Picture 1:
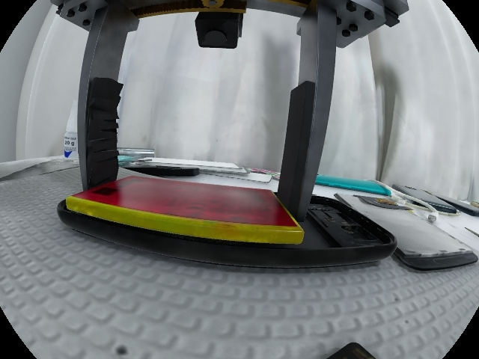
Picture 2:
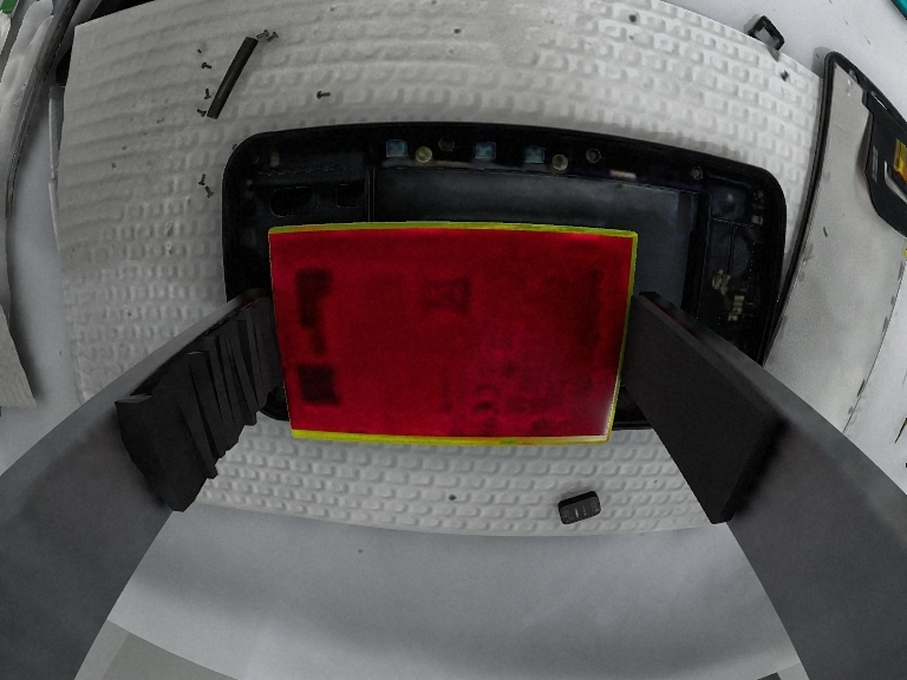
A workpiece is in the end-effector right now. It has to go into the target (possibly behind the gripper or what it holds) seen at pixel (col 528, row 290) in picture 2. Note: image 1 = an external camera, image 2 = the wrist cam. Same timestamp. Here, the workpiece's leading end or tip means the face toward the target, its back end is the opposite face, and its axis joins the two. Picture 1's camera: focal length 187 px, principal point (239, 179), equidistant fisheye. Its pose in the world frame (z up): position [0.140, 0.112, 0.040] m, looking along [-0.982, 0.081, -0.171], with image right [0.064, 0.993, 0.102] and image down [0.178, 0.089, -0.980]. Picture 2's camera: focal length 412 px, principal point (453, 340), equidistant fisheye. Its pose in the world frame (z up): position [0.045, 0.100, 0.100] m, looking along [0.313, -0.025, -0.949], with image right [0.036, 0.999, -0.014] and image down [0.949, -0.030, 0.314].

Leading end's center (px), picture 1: (183, 205)
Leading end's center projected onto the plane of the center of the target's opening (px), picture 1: (183, 208)

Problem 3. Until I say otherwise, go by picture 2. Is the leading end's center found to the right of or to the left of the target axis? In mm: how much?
19 mm left
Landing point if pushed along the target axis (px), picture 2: (451, 336)

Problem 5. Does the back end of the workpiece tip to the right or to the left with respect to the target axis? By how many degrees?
0 deg
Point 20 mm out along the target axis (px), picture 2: (547, 313)
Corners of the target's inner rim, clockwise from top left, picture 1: (49, 205), (130, 177), (332, 197), (405, 241)
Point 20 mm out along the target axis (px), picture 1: (230, 158)
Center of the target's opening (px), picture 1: (226, 204)

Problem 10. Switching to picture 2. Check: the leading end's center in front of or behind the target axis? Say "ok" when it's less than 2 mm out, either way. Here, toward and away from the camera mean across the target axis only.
Behind

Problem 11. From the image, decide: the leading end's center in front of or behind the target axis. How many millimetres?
5 mm behind
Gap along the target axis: 1 mm
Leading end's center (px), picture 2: (450, 338)

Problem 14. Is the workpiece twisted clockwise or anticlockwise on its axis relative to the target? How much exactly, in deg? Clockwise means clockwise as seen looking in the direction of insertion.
1 deg anticlockwise

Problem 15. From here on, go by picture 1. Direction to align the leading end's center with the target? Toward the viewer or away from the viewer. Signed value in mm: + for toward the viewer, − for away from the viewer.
-8

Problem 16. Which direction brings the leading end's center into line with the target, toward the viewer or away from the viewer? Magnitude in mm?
8 mm away
